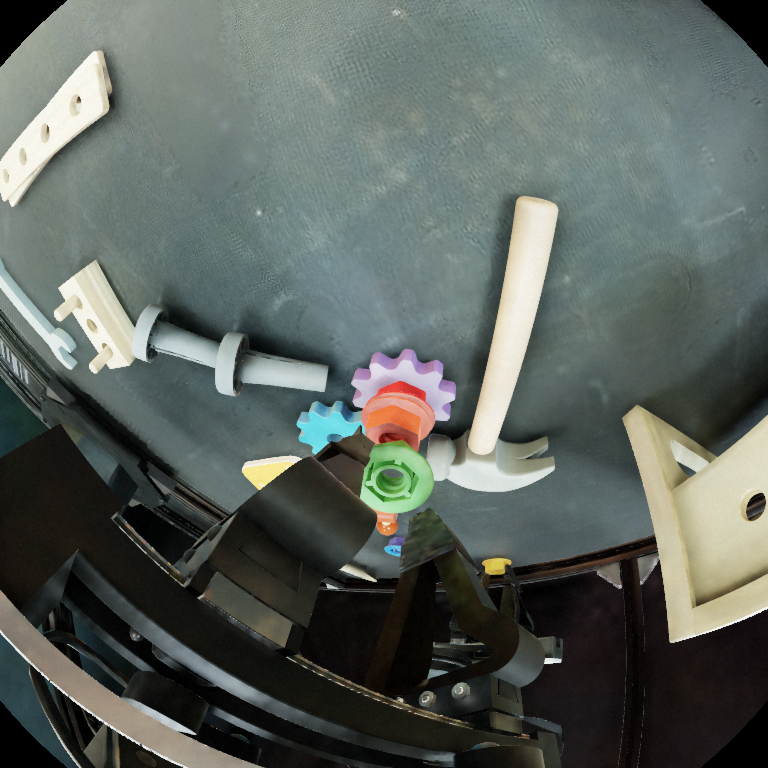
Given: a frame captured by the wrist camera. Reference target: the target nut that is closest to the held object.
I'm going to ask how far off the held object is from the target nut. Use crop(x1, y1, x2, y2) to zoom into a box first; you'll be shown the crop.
crop(350, 370, 460, 480)
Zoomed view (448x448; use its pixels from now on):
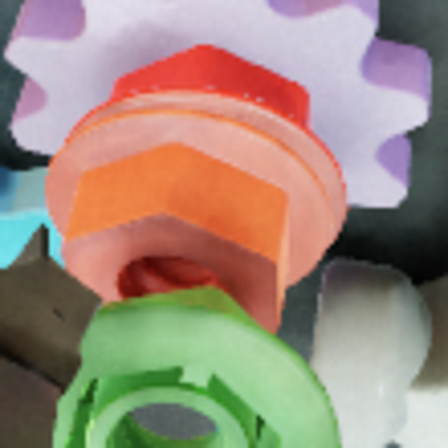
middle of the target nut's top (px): (170, 292)
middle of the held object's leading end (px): (178, 389)
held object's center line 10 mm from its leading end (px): (170, 442)
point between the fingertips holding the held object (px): (173, 436)
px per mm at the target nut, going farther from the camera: 5.2
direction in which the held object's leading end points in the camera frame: [0.11, -0.33, 0.94]
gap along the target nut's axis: 12.6 mm
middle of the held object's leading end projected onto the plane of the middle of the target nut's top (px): (196, 297)
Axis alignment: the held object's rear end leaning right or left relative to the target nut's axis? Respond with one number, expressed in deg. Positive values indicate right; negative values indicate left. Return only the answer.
1
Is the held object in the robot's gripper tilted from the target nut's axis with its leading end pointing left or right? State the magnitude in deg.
1 degree left
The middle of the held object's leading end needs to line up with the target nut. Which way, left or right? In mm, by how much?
3.0 mm left
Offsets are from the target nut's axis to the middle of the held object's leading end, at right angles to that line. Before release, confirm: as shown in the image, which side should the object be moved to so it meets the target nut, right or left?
Left
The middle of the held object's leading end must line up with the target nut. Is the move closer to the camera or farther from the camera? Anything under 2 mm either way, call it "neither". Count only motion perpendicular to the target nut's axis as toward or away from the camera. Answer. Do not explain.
neither
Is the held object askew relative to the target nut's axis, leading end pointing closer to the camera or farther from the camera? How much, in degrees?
25 degrees farther
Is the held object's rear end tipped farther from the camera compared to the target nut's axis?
no
